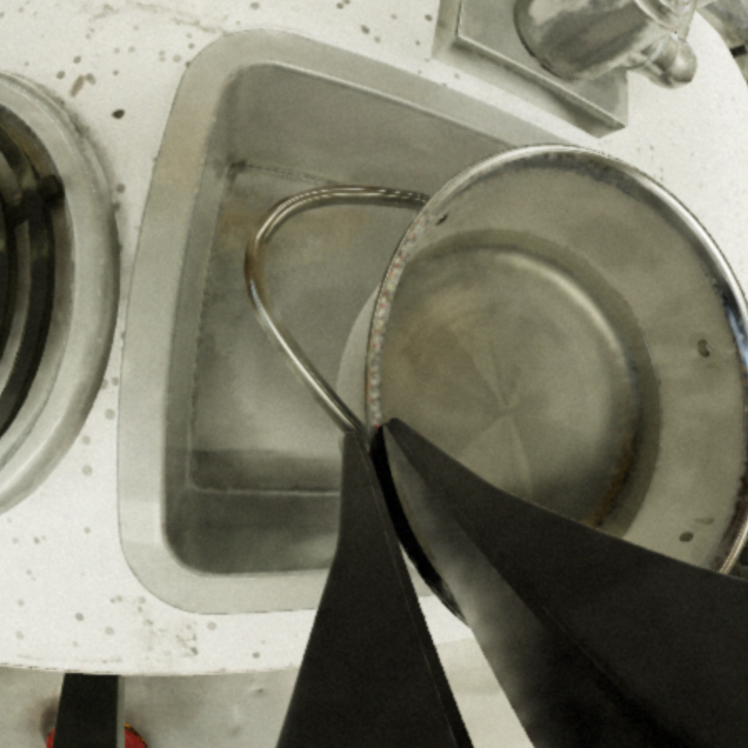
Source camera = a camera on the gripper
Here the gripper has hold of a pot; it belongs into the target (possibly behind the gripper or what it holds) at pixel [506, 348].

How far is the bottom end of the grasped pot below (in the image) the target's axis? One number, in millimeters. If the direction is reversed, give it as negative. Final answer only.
+22.8
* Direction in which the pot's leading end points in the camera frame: [-0.41, 0.15, 0.90]
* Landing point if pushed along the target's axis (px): [483, 409]
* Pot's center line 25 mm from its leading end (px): [549, 407]
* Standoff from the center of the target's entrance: 13.1 mm
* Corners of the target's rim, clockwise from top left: [233, 55], [684, 227], [655, 524], [166, 574]
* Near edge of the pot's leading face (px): [351, 405]
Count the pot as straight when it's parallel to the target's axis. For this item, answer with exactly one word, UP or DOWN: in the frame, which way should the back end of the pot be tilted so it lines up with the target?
DOWN
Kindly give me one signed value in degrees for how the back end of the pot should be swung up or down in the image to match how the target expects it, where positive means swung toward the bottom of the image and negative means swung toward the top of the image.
+11°
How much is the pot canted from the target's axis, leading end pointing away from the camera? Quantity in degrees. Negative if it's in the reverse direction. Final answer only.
+8
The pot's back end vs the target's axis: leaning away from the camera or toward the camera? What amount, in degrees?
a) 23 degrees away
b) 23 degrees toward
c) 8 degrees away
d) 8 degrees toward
d
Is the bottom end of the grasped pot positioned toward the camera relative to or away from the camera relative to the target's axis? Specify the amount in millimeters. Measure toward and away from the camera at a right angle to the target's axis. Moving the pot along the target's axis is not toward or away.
Toward, 7.1 mm
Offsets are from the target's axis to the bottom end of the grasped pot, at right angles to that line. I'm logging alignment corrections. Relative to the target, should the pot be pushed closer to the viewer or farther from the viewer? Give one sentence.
It should be pushed farther from the viewer.
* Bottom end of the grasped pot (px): [505, 413]
